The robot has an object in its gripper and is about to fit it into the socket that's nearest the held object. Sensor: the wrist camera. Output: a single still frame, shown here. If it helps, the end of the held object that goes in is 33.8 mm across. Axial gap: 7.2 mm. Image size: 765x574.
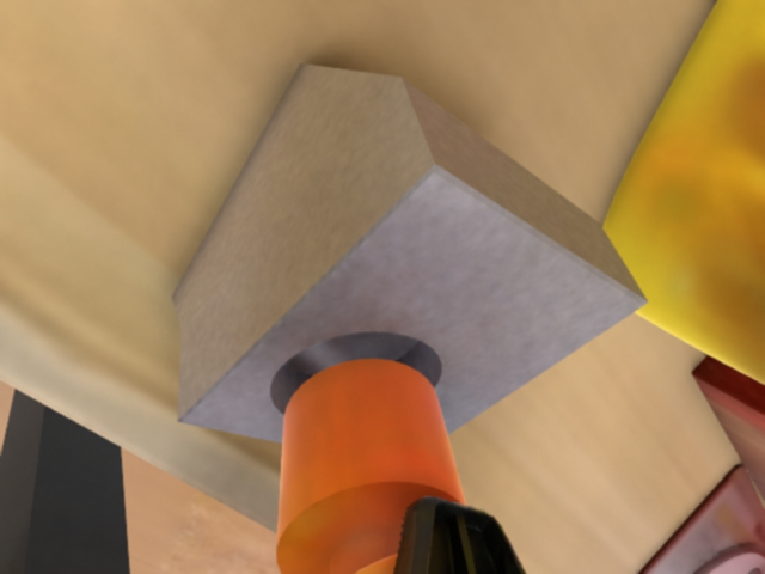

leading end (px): (362, 418)
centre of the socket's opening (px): (357, 384)
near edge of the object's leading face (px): (351, 359)
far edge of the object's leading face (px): (371, 469)
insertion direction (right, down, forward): [-0.18, -0.74, 0.64]
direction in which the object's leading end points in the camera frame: [-0.15, -0.54, 0.83]
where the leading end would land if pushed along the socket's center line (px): (357, 390)
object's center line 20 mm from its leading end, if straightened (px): (379, 512)
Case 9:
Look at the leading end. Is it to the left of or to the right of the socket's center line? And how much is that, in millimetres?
0 mm
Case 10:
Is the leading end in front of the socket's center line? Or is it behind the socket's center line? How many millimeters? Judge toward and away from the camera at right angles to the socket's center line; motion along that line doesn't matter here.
behind, 2 mm
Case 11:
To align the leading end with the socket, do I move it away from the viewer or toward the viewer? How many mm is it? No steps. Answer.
toward, 2 mm
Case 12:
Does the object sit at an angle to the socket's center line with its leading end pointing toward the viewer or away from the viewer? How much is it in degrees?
away, 16°
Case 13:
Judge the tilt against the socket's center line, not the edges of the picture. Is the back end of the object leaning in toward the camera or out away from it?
toward
